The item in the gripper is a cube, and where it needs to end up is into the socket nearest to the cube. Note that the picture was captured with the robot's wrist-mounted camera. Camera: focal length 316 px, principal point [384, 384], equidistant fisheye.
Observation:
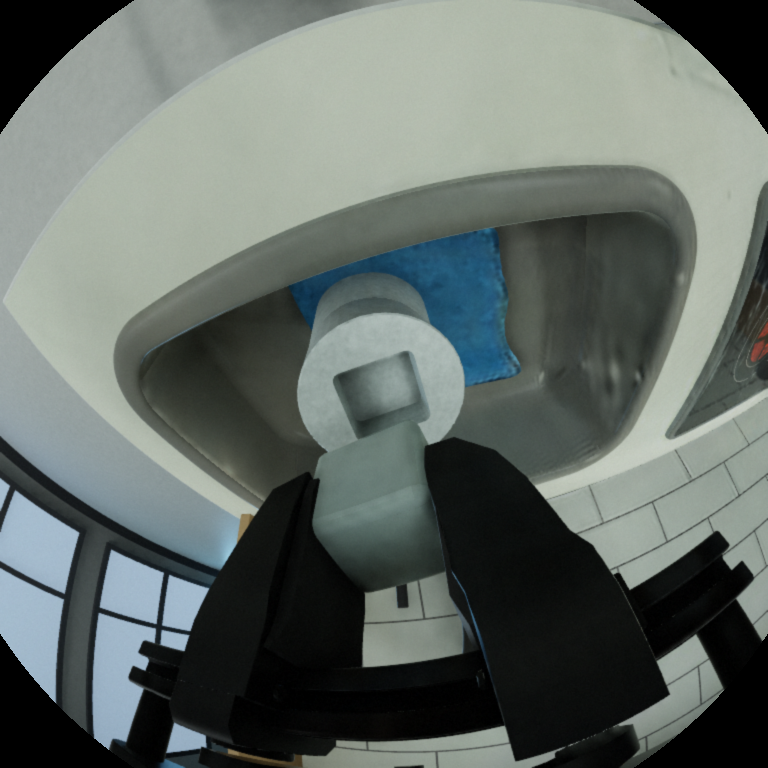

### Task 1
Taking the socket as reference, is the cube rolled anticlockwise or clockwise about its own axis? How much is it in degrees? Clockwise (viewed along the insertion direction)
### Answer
9 deg anticlockwise

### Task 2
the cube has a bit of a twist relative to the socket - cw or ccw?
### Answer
ccw
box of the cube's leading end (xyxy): [316, 412, 451, 518]

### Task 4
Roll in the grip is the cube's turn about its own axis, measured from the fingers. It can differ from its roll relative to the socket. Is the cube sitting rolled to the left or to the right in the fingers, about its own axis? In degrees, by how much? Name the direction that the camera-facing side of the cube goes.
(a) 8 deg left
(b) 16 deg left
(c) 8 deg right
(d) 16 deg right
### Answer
a
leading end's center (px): [386, 473]
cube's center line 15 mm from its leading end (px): [388, 519]
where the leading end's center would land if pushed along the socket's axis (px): [372, 405]
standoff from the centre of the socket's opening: 3.53 cm
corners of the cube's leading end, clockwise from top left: [316, 454], [412, 412], [451, 487], [366, 518]

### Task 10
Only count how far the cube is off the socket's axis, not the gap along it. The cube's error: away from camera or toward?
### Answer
Away from the camera.

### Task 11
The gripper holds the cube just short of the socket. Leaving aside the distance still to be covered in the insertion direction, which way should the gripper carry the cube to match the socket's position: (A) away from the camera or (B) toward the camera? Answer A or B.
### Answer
B

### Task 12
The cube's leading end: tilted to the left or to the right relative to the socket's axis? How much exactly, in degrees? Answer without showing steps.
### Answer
6 deg right

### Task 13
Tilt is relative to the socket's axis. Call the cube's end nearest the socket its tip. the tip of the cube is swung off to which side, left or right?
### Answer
right

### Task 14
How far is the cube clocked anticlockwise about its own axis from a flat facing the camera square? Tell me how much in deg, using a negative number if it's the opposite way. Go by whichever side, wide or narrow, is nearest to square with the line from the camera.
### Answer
25
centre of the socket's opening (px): [383, 398]
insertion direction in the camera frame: [-0.13, -0.40, 0.91]

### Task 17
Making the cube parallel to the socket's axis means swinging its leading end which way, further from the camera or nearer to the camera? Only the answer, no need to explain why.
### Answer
nearer
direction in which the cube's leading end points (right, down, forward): [-0.01, -0.39, 0.92]
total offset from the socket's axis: 0.44 cm
